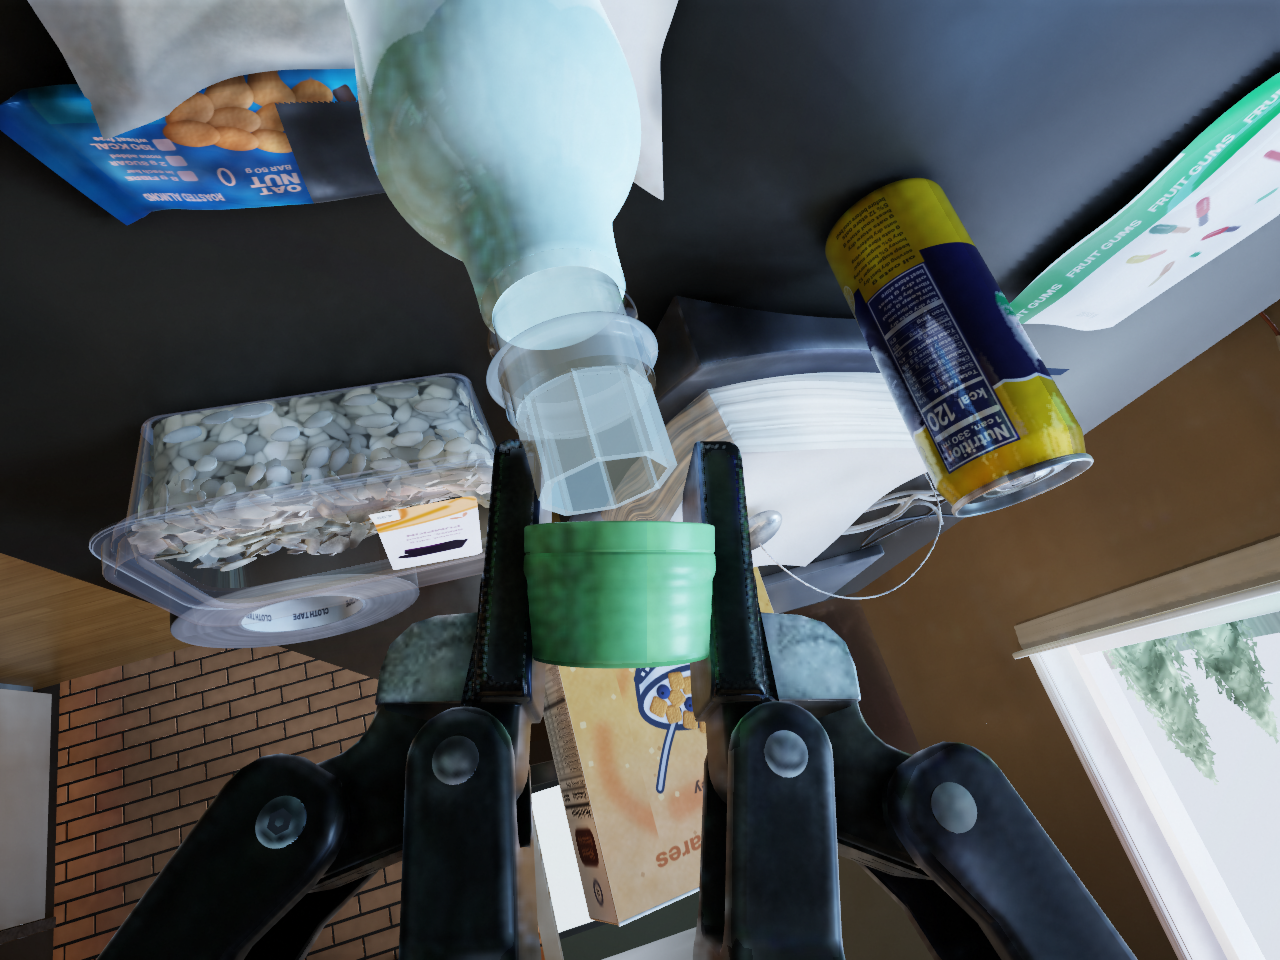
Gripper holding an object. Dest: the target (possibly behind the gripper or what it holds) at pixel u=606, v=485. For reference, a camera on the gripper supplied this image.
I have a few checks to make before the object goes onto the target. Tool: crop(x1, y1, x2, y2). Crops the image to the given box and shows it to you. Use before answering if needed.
crop(450, 370, 800, 720)
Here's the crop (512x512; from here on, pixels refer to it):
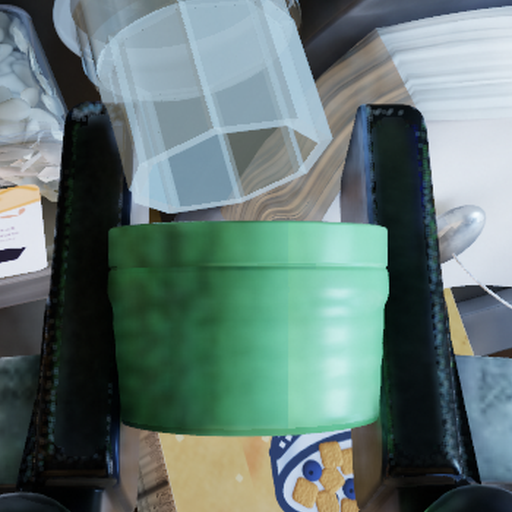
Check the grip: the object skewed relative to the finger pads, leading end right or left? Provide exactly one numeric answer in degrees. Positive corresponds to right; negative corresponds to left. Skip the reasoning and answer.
0
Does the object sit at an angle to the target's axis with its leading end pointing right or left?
right
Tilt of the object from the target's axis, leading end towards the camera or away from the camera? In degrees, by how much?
towards, 14°
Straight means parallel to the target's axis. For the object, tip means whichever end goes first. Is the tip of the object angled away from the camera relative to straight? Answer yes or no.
no
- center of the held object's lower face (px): (248, 229)
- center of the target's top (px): (229, 168)
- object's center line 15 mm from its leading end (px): (248, 392)
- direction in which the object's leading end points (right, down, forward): [-0.01, -0.99, 0.13]
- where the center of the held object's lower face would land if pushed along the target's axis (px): (230, 166)
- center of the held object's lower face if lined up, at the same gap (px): (247, 231)
